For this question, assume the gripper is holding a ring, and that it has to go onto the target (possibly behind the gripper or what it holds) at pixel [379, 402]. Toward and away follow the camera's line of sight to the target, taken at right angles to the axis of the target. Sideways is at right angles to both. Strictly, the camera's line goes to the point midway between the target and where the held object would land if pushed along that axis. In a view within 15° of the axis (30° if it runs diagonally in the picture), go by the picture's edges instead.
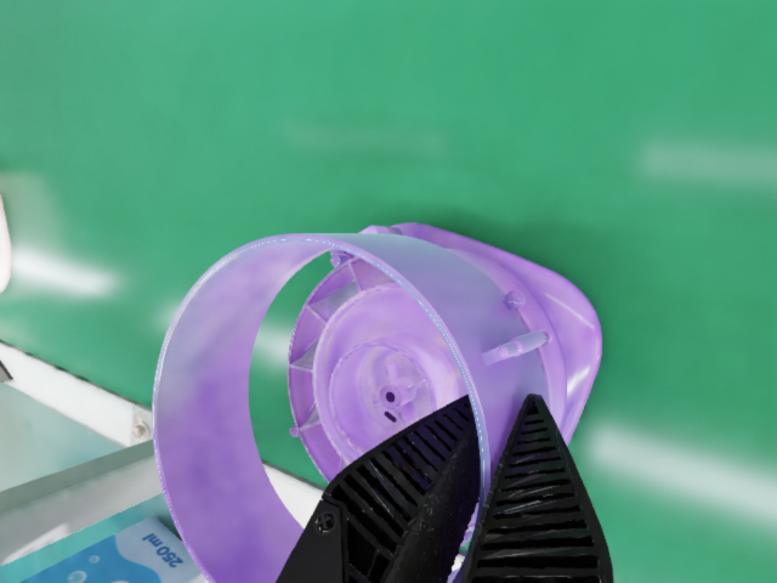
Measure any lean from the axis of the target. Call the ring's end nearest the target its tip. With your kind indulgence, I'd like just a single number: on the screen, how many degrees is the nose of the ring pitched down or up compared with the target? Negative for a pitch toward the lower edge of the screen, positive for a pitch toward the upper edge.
-3°
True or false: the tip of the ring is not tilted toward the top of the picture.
True
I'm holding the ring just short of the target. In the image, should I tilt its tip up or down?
Up
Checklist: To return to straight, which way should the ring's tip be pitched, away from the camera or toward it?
The tip should be pitched 2° toward the camera.
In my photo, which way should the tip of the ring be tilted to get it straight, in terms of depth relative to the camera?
Toward the camera
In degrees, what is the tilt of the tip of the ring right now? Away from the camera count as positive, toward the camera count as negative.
+2°
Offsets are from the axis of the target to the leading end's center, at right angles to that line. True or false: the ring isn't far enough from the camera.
True
